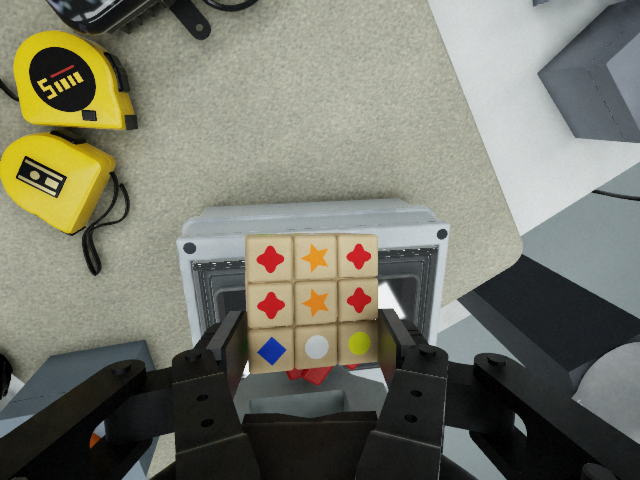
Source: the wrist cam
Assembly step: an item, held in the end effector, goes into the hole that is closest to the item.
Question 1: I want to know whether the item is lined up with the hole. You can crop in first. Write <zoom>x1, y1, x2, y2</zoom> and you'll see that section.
<zoom>100, 110, 470, 480</zoom>
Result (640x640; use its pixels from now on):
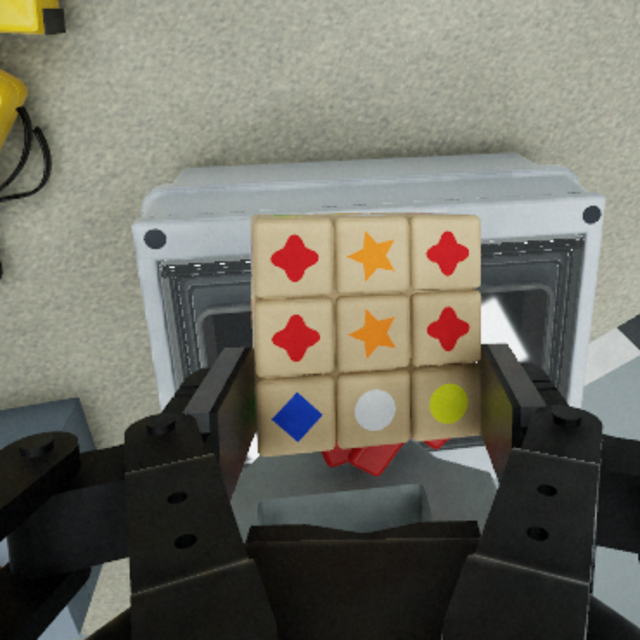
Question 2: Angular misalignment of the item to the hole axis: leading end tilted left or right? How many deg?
left, 1°
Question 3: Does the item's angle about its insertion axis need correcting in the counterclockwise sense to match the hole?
No.
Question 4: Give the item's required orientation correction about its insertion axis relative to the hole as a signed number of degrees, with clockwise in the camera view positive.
5°
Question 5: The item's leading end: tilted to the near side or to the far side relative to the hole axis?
near side
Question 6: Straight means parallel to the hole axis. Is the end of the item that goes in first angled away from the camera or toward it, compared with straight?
toward
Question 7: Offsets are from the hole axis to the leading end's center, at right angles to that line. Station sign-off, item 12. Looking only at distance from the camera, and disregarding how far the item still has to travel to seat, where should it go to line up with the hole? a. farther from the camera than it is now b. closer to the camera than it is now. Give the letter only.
b
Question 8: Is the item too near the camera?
No
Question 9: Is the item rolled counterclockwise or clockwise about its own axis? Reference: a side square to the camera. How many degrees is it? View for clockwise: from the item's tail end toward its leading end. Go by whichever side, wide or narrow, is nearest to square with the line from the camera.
counterclockwise, 10°
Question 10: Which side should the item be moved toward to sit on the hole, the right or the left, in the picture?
left
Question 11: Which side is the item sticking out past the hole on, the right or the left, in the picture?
right
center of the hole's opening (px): (349, 562)
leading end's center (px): (354, 410)
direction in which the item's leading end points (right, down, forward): [0.01, 1.00, 0.04]
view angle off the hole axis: 41°
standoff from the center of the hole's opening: 47.9 mm
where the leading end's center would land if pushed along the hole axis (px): (357, 543)
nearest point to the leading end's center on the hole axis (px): (345, 426)
